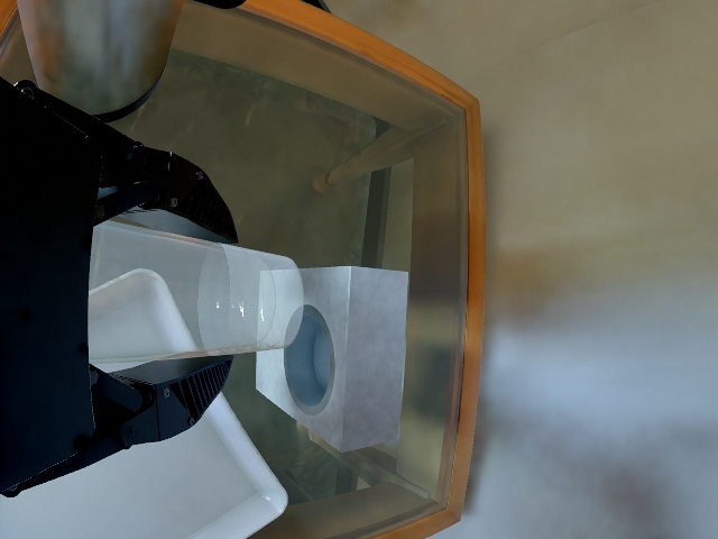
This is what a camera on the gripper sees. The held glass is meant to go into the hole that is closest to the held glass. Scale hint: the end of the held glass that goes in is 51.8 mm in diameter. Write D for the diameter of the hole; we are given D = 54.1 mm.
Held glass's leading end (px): [282, 302]
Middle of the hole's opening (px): [305, 360]
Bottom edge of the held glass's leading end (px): [282, 348]
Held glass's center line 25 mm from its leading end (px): [238, 300]
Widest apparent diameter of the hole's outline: 94 px
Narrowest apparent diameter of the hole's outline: 43 px
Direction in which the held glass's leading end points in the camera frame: [0.77, 0.08, 0.63]
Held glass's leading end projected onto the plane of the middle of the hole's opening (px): [311, 303]
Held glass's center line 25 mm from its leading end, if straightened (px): [237, 300]
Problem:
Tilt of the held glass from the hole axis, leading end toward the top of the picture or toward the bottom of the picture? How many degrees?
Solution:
0 deg
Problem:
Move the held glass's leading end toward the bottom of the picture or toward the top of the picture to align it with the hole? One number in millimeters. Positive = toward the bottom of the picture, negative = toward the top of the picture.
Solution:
32.0
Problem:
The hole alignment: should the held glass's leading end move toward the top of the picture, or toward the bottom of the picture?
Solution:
Down
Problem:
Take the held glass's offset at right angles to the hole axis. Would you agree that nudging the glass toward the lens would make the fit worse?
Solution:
Yes
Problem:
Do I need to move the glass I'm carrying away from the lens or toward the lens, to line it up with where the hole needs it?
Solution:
I need to move it away from the lens.
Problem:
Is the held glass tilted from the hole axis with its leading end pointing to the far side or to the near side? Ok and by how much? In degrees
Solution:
4 deg to the far side
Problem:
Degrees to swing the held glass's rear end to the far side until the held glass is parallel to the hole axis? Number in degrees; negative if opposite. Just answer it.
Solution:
4
